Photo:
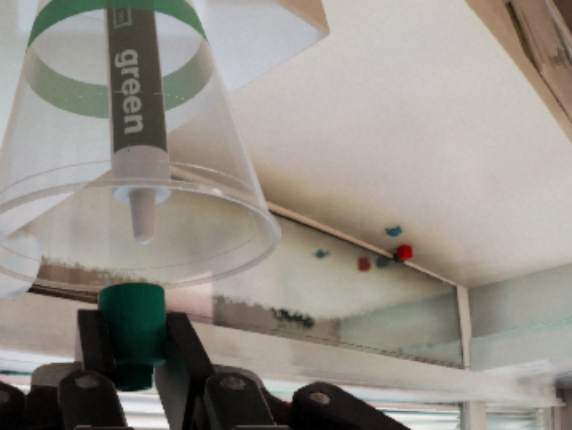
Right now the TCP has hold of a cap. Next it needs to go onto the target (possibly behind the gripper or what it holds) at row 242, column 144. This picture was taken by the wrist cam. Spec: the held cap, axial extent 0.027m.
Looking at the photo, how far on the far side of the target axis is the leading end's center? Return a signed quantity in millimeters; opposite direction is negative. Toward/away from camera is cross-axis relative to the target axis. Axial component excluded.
-7
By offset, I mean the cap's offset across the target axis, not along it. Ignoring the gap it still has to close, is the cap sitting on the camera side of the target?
Yes
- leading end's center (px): (131, 290)
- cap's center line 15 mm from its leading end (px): (132, 344)
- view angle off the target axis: 70 deg
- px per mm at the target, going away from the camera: 1.2
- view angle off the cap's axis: 73 deg
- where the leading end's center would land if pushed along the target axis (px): (129, 235)
